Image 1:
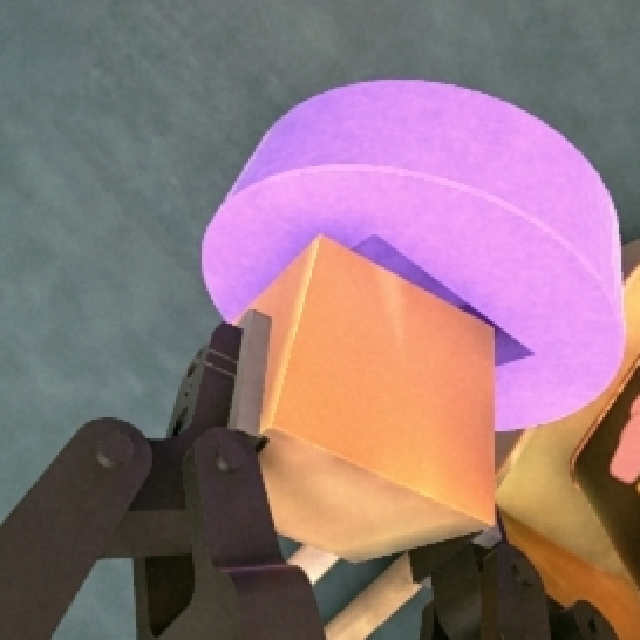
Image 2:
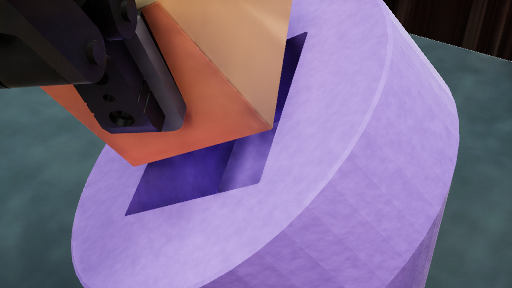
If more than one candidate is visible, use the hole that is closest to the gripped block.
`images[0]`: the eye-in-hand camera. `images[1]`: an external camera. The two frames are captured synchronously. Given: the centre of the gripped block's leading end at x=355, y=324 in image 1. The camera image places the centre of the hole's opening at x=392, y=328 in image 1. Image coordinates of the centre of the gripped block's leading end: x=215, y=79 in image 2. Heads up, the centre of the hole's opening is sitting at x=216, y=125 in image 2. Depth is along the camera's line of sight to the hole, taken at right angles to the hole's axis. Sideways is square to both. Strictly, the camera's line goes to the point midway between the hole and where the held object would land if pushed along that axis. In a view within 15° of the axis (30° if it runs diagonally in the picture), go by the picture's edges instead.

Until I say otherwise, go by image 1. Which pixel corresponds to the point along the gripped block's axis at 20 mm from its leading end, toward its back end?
x=345, y=391

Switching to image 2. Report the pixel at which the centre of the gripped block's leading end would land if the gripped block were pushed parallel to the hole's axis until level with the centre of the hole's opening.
x=229, y=94

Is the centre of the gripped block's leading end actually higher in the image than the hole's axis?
yes

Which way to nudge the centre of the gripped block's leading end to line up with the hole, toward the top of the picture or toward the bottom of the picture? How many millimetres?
9.5 mm down

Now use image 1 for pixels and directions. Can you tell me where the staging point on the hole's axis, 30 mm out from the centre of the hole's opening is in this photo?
x=366, y=424

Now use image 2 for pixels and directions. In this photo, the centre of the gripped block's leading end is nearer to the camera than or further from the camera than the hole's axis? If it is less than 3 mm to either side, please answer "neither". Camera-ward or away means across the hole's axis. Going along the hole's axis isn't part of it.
further

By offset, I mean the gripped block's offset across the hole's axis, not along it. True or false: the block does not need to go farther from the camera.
True

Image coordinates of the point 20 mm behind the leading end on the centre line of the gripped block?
x=173, y=37

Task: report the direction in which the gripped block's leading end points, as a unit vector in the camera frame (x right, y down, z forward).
[0.56, 0.54, 0.62]

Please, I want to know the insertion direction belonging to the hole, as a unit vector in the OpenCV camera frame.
[0.61, 0.61, 0.51]

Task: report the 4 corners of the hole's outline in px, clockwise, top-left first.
x=183, y=81, x=309, y=30, x=259, y=182, x=122, y=219

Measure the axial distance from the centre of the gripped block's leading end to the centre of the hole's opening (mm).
7.1

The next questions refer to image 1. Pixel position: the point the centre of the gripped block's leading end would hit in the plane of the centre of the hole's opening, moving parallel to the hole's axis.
x=362, y=304

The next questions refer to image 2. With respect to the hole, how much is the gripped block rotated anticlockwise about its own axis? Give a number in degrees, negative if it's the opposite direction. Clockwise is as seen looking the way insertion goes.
4.1

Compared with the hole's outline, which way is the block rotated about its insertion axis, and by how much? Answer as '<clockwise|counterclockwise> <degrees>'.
counterclockwise 4.1

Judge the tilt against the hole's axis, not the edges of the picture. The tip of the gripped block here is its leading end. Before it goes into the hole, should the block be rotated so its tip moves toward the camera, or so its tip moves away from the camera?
It should be rotated so its tip moves toward the camera.

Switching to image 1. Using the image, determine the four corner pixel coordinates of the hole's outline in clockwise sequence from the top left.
x=267, y=305, x=375, y=232, x=535, y=354, x=404, y=397

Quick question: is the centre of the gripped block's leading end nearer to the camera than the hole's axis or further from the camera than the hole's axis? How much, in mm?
7.0 mm nearer

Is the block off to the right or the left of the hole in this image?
The left
